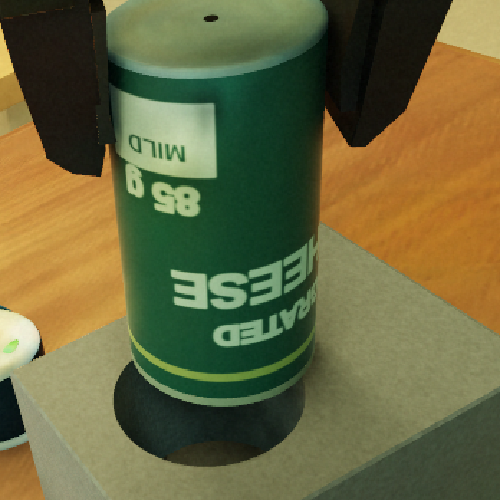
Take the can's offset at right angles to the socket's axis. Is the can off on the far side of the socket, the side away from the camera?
Yes
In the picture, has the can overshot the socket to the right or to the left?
It has overshot to the right.
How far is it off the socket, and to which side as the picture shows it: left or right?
4 mm to the right
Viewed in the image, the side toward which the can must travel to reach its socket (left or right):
Left
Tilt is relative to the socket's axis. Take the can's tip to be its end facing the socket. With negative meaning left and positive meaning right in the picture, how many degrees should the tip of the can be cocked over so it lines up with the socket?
2.7°
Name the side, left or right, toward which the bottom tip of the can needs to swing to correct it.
right
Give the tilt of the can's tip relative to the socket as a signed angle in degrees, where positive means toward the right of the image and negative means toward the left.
-2.7°
